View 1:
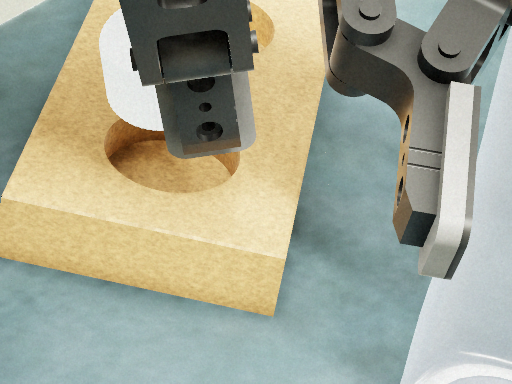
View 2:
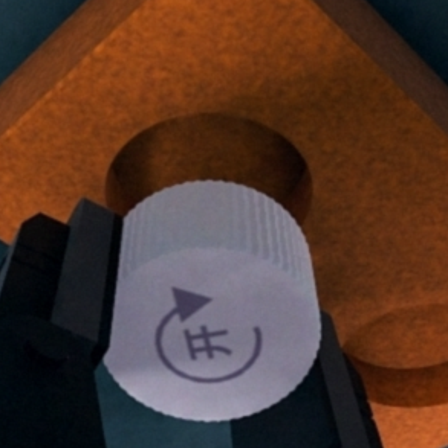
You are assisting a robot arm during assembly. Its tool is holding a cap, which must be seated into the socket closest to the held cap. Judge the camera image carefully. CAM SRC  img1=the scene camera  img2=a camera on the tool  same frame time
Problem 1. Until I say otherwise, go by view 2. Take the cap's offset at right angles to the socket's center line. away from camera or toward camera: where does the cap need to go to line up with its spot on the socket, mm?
away from camera, 4 mm
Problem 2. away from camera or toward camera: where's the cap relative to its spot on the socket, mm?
toward camera, 4 mm
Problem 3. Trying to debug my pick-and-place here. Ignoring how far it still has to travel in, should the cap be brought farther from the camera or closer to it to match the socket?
Farther
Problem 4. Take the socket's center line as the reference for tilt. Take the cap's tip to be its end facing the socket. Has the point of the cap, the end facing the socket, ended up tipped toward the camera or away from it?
Away from it
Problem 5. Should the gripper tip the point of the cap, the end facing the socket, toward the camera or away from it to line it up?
Toward the camera
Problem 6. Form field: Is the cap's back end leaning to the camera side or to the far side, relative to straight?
The back end leans 14° to the camera side.
